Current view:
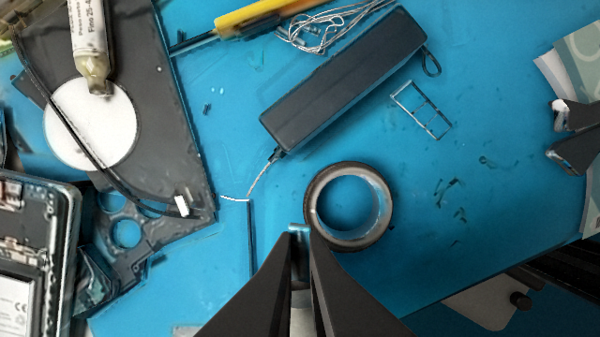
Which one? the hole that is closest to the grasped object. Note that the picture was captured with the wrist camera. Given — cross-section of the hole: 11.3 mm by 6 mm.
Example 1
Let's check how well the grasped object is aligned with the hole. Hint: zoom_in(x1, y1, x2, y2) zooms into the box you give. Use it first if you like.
zoom_in(260, 210, 360, 310)
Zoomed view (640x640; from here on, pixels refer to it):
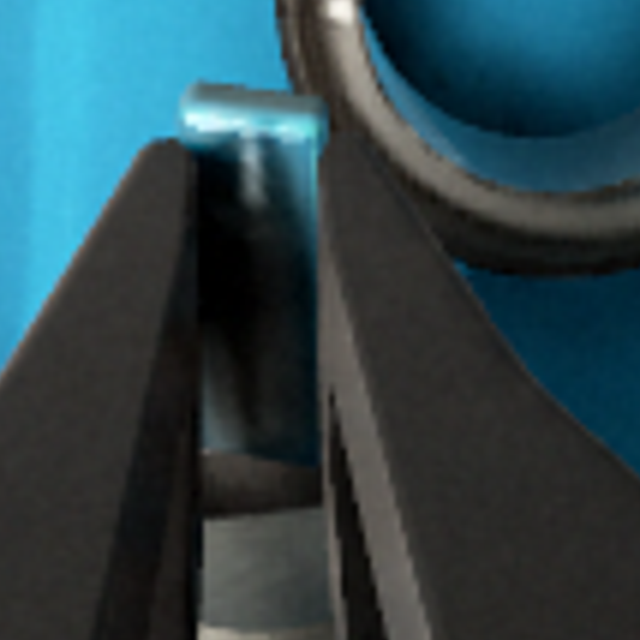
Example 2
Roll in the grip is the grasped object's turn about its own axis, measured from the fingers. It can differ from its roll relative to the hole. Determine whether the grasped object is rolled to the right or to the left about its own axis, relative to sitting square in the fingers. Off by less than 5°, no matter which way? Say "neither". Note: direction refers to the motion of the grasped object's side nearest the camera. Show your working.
Across its leading end, its midline runs from (197, 429) to (328, 454)
Square in the fingers, that would run from (194, 443) to (329, 439)
So it's rolled about 15° to the left
Answer: left
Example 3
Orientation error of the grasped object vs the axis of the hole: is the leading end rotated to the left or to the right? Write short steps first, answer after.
Leading end at (262, 441)
20 mm back along its center line: (255, 216)
If it were straight, that would be at (225, 206)
The difference has a component of 27.8 px to the right
At about 15.67 px/mm, that's 27.8 / 15.67 = 1.8 mm
Its back end leans asin(1.8 / 20) = 5° that way, so its leading end points to the left
Answer: left
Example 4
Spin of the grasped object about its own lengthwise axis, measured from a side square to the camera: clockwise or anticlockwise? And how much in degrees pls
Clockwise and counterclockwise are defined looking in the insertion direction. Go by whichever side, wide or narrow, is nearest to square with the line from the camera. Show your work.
Across its leading end, its midline runs from (197, 429) to (328, 454)
Square to the camera, that would run from (194, 443) to (329, 439)
So it's rolled about 16° clockwise
Answer: 16° clockwise
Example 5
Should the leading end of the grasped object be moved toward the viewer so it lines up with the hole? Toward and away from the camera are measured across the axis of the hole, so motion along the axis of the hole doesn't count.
no
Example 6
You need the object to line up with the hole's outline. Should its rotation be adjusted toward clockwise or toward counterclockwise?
It should be adjusted toward counterclockwise.
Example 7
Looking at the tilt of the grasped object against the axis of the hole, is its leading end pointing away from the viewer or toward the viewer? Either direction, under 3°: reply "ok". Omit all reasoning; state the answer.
away
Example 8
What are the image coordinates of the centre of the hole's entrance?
(272, 477)
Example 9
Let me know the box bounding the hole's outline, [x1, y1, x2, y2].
[193, 436, 355, 521]
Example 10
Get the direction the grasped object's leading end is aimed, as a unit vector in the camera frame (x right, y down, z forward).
[0.02, 0.90, 0.45]
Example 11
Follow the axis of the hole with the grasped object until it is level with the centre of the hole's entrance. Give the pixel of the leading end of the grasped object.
(271, 500)
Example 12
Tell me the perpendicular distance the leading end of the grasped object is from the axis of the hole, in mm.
2.1
